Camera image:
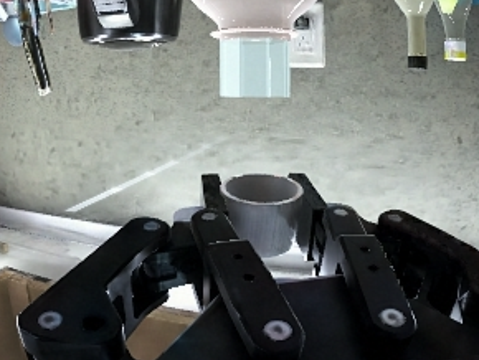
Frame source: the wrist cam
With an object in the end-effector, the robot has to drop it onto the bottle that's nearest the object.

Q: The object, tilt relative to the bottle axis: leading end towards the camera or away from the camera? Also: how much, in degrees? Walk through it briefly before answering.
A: Leading end at (261, 186)
20 mm back along its center line: (258, 232)
If it were straight, that would be at (259, 235)
The difference has a component of 2.6 px away from the camera
At about 0.9 px/mm, that's 2.6 / 0.9 = 2.9 mm
Its rear end leans asin(2.9 / 20) = 8° that way, so its leading end points towards the camera
So: 8 degrees towards
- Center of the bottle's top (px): (254, 96)
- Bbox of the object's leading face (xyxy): [220, 172, 303, 204]
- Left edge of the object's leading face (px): (220, 184)
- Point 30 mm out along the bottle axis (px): (253, 175)
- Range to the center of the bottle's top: 14.8 cm
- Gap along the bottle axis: 34.2 mm
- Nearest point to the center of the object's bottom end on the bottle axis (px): (253, 186)
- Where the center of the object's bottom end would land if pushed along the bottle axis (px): (263, 96)
